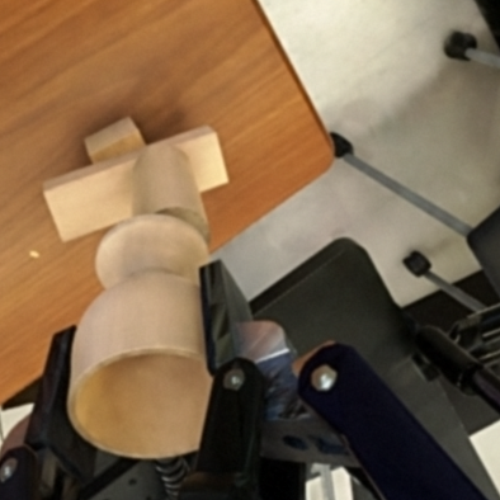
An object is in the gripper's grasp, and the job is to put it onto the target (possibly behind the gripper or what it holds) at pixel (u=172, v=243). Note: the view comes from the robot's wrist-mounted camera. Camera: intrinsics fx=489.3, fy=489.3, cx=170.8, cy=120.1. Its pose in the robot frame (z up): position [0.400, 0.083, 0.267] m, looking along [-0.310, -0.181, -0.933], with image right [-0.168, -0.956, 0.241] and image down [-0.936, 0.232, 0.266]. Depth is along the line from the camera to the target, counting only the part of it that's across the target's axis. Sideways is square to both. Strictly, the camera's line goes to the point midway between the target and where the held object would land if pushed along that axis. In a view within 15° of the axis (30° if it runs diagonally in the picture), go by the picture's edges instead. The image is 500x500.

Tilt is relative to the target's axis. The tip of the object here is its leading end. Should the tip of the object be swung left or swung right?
It should be swung left.
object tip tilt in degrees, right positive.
14
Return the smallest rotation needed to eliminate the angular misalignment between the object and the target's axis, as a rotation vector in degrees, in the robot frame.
[13, 9, 0]
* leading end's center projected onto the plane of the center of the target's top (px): [149, 249]
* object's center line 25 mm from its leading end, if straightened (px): [168, 298]
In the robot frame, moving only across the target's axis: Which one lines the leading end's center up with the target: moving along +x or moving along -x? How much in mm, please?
0.4 mm -x
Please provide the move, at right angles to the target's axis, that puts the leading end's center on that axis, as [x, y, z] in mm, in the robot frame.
[-0.4, -9.0, 0.0]
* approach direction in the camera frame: [-0.24, -0.27, 0.93]
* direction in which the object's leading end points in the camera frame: [-0.05, -0.44, 0.89]
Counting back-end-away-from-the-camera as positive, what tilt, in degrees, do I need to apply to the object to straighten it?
-6 degrees
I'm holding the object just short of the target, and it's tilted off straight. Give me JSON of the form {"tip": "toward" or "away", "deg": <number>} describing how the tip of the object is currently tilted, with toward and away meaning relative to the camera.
{"tip": "toward", "deg": 6}
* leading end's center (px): [152, 257]
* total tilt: 15°
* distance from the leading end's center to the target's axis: 9.0 mm
